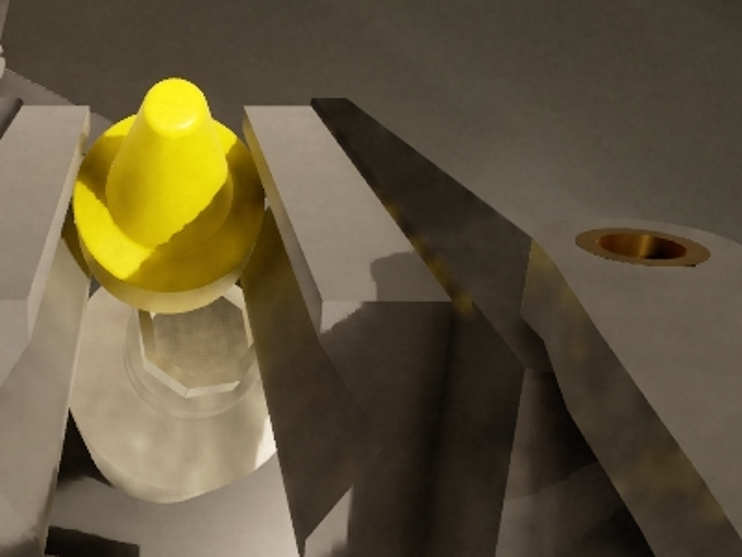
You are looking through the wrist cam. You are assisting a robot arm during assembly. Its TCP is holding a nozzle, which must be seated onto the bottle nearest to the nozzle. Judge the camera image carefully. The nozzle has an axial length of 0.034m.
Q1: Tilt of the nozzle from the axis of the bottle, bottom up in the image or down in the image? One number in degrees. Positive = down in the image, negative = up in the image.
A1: 2

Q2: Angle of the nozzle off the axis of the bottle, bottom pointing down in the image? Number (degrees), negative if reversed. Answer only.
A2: 2

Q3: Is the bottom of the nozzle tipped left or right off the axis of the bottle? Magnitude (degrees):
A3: 1 degree right

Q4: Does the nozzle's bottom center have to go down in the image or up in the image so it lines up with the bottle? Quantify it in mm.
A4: 10.4 mm down

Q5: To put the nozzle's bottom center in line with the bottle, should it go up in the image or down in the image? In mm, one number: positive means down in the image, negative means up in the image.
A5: 10.4

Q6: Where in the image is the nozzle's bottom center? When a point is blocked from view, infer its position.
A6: [166, 230]

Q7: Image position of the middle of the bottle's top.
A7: [203, 322]

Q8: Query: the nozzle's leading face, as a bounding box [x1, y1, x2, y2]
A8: [79, 147, 254, 315]

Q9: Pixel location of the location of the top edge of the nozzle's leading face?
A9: [166, 147]

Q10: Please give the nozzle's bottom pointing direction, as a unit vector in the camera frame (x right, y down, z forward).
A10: [0.00, 0.19, 0.98]

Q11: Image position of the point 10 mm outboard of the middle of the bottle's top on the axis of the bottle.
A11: [211, 305]

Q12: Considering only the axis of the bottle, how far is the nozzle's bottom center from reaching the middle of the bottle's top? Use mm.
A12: Can't tell exactly from nearly end-on: roughly 0 to 12 mm. A look from the side would settle it.

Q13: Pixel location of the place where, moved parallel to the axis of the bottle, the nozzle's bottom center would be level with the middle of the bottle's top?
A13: [166, 233]
